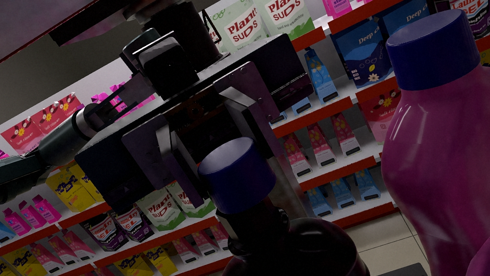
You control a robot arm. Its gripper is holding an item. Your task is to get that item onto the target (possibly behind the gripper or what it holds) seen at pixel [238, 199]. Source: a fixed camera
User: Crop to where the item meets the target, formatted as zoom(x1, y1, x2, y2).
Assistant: zoom(190, 130, 310, 250)
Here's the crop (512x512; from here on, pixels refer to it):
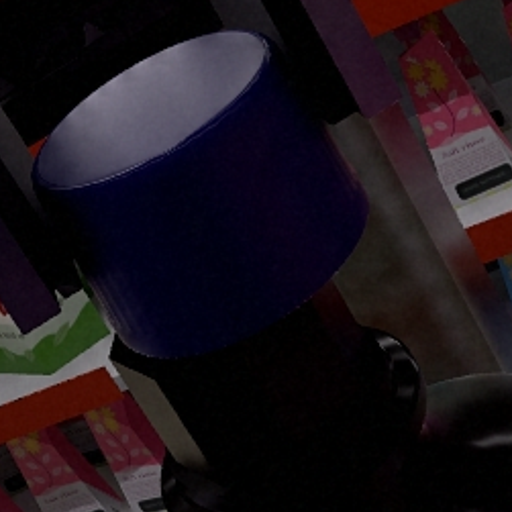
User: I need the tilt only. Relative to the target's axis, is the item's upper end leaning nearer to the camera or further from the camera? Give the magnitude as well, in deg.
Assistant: 0.8° further
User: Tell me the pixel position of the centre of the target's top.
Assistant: x=208, y=297
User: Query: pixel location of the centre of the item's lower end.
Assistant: x=241, y=258
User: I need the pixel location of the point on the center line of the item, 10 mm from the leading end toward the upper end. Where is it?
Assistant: x=193, y=179
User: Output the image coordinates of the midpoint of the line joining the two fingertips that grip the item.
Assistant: x=151, y=108
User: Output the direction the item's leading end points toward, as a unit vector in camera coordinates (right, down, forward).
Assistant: [0.46, 0.82, 0.34]
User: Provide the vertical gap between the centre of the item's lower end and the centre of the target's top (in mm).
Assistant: 1.9
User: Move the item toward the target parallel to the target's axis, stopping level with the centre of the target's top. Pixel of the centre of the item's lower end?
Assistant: x=249, y=272
